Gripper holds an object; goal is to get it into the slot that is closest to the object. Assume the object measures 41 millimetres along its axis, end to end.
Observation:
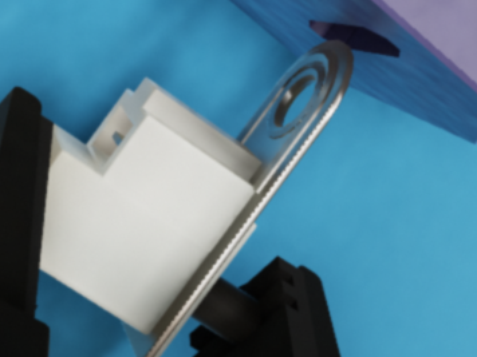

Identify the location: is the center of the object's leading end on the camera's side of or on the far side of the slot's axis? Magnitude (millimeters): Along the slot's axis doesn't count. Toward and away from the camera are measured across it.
Far side, 2.6 mm

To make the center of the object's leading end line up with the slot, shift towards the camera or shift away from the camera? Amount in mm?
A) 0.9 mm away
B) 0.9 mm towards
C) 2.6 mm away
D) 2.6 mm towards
D

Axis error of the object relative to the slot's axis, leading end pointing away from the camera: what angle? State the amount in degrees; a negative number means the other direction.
-9
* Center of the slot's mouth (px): [351, 37]
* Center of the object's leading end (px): [344, 43]
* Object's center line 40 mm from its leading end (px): [132, 328]
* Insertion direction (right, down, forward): [0.60, -0.79, 0.10]

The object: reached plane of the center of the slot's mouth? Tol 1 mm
Yes
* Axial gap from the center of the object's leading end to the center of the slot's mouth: 0.4 mm
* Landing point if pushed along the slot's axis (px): [346, 40]
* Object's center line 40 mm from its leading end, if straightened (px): [126, 334]
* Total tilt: 9 degrees
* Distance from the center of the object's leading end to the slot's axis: 2.6 mm
